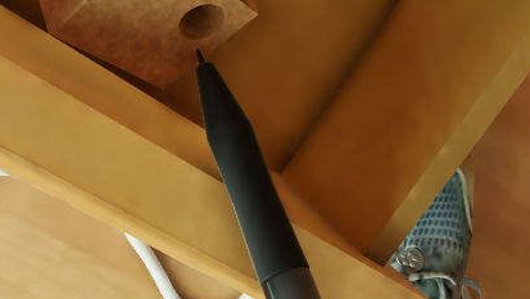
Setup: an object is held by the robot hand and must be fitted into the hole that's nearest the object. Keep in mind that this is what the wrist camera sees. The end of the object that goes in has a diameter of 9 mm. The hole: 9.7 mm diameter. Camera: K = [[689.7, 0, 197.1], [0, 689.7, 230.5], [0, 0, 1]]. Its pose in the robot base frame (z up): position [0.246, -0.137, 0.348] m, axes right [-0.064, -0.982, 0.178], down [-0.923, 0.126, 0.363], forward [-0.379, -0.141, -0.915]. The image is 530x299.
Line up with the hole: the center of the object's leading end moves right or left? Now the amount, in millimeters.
Right, 2.8 mm

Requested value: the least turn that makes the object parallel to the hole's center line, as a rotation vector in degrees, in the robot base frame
[0, 0, 0]

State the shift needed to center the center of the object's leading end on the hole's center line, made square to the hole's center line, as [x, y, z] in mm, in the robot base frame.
[2.4, -1.9, 1.9]

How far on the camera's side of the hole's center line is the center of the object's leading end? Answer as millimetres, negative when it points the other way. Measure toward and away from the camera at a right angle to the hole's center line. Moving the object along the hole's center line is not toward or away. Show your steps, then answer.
Leading end at (197, 48), hole at (201, 22)
Gap along the axis ≈ 3.8 mm
Pushed straight in, it lands at (191, 34)
Its miss has a component of 7.2 px away from the camera
Scale that way ≈ 3.21 px/mm
Offset = 7.2 / 3.21 = 2.2 mm
Answer: -2.2

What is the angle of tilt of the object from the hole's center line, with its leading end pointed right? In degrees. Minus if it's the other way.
0

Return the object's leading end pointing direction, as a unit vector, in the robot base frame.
[0.68, 0.14, -0.72]

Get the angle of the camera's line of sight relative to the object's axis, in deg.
54°

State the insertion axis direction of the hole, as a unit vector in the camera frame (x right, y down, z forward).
[-0.30, -0.87, 0.39]

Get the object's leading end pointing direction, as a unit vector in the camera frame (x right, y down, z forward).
[-0.31, -0.87, 0.38]

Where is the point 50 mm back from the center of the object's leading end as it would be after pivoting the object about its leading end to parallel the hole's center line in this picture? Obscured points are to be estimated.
(284, 272)
